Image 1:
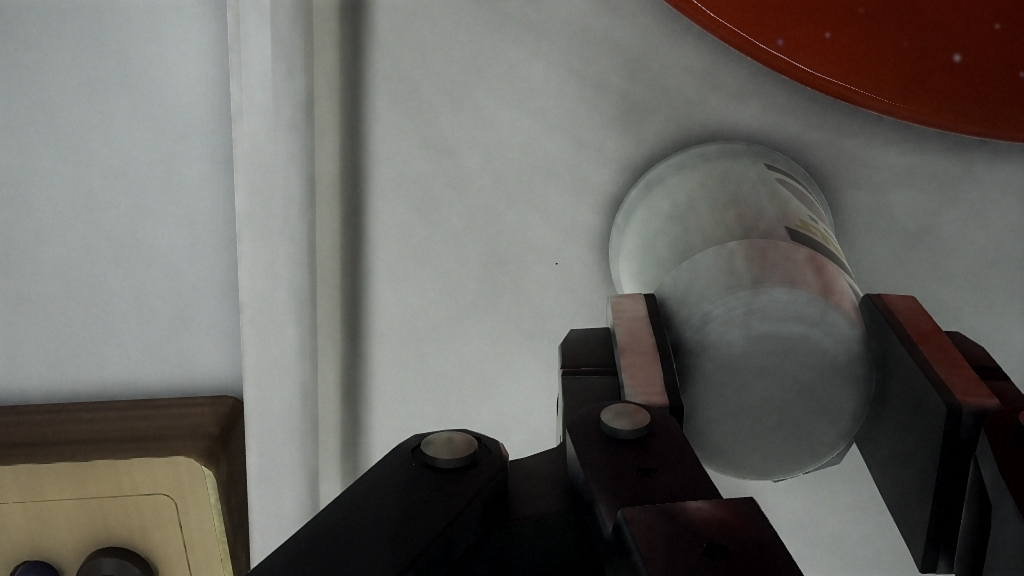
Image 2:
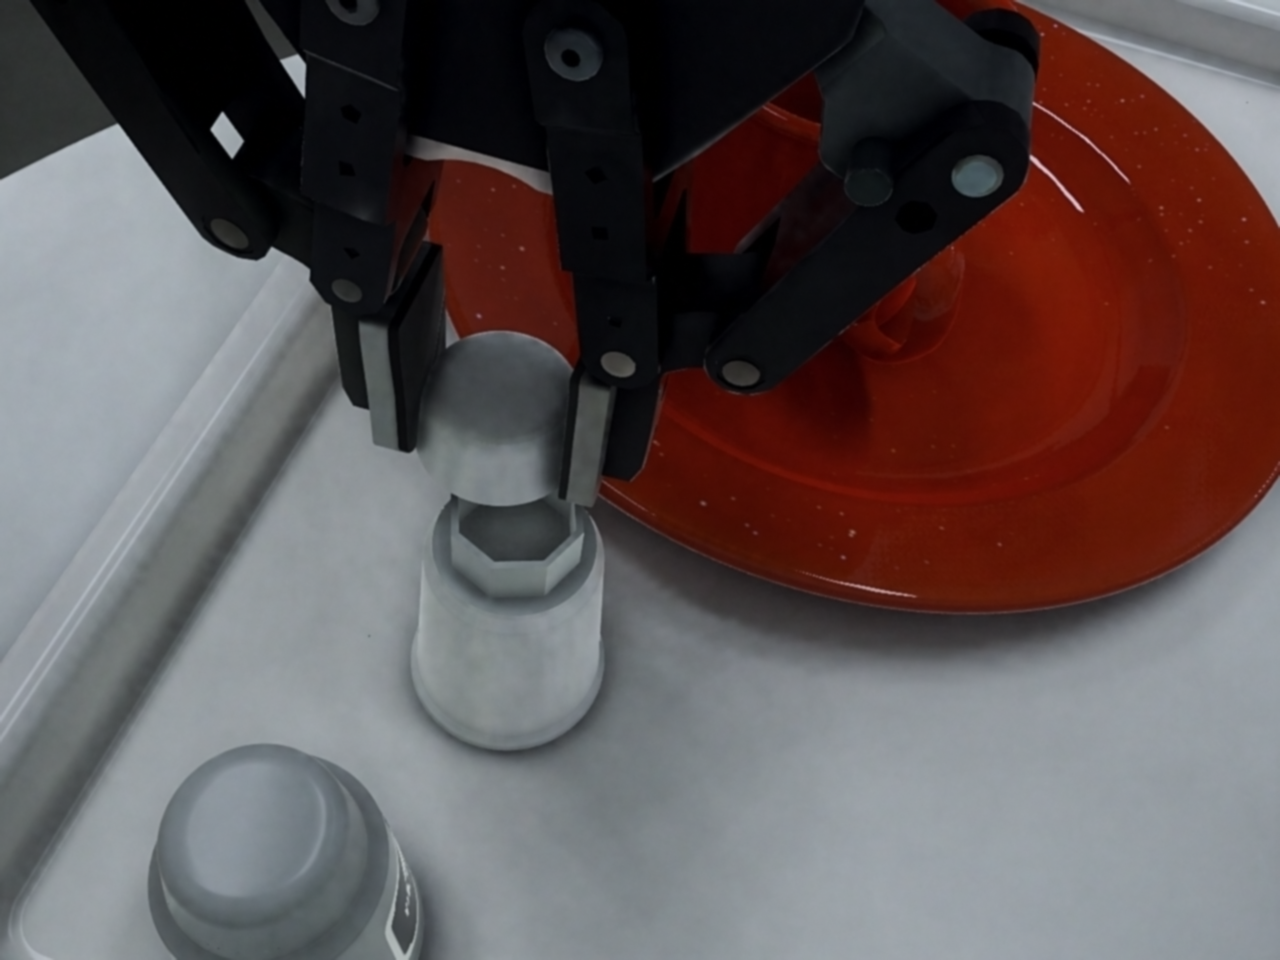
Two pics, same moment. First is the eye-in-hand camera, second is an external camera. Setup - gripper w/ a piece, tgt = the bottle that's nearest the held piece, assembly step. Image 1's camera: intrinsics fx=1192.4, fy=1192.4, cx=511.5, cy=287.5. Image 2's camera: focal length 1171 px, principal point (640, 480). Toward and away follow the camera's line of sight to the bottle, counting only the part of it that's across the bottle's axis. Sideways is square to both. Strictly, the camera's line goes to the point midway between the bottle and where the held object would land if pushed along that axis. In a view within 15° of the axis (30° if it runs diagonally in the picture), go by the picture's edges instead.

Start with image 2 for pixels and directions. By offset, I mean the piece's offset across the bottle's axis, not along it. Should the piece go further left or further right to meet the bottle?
right

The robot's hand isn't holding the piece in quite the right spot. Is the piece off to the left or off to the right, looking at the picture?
It's off to the left.

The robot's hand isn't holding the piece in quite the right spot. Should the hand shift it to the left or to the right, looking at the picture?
It should shift it to the right.

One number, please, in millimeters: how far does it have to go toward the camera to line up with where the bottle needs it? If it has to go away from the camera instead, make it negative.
+14.0 mm

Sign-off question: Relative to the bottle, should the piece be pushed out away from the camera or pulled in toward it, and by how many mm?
In toward the camera, 14.0 mm
